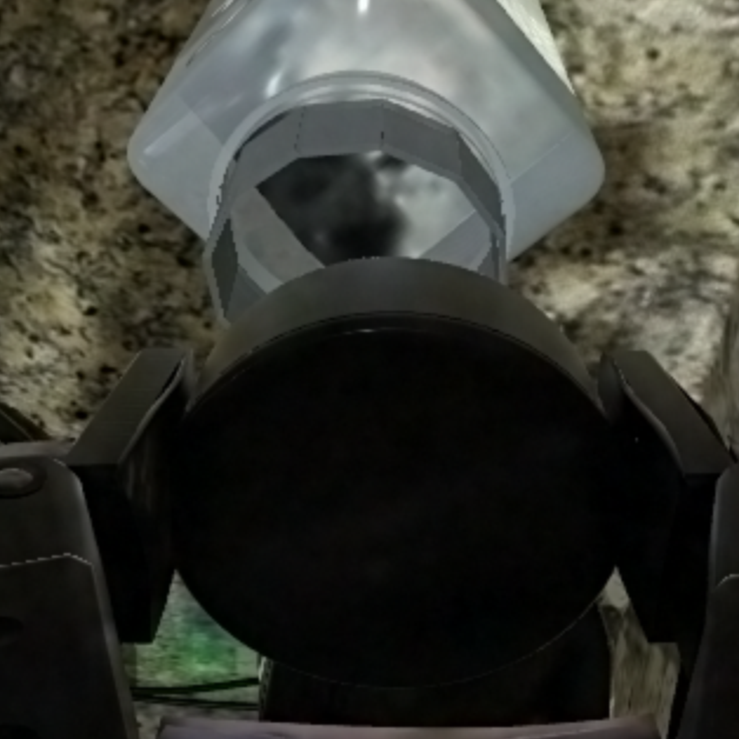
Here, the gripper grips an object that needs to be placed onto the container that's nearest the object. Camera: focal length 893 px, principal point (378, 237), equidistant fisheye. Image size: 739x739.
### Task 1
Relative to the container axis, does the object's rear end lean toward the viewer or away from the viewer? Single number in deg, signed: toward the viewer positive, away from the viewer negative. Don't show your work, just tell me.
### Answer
12.3
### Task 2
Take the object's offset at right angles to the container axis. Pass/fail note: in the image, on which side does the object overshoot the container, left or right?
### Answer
Right
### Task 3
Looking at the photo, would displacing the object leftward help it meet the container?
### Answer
Yes
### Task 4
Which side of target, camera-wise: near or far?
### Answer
Far.
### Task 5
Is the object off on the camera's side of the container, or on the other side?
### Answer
the other side
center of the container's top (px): (356, 281)
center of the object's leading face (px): (396, 448)
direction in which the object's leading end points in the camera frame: [0.01, -0.35, 0.94]
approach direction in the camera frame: [0.02, -0.54, 0.84]
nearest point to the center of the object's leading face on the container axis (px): (346, 430)
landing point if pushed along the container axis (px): (397, 298)
